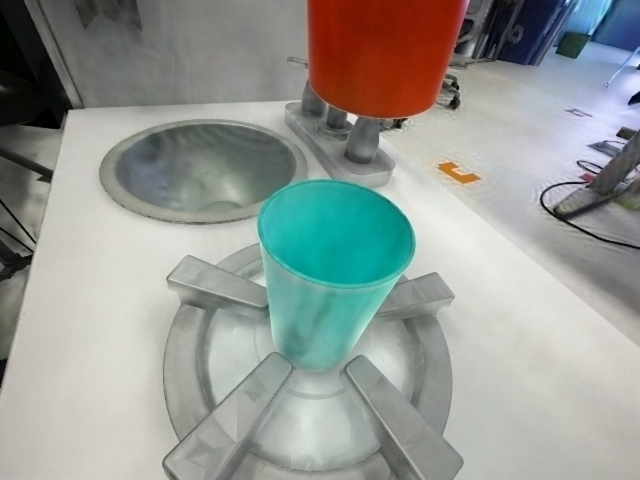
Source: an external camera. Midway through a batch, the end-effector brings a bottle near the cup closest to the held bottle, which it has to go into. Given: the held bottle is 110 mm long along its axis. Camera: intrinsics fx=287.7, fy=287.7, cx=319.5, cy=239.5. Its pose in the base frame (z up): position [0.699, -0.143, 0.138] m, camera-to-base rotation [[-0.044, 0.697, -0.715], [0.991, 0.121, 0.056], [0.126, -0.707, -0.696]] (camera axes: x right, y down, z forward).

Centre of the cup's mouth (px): [337, 222]
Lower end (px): [371, 88]
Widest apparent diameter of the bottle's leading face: 128 px
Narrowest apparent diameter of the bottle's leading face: 56 px
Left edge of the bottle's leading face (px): [310, 78]
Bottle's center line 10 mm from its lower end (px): [380, 47]
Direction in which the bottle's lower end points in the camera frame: [-0.07, 0.63, 0.78]
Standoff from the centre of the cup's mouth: 33.2 mm
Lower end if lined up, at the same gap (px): [362, 113]
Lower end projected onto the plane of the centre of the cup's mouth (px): [348, 188]

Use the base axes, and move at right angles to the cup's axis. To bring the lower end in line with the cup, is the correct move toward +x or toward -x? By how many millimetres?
19.2 mm +x

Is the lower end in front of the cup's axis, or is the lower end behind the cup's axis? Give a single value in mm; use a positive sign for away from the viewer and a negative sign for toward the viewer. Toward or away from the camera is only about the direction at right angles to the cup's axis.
19.6

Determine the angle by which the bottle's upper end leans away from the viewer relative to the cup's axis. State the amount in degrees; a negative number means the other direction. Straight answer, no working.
-7

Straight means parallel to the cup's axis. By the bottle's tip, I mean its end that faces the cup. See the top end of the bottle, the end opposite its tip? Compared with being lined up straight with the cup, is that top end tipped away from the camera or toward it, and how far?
Toward the camera, 7 degrees.

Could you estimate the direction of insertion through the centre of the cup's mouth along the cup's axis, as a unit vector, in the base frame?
[0.00, 0.00, -1.00]

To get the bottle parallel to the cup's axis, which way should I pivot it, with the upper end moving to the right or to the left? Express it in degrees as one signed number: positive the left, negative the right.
-2

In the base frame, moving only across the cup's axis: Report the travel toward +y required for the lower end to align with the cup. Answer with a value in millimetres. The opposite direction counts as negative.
-3.7

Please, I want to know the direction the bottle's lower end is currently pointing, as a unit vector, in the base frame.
[-0.12, 0.05, -0.99]
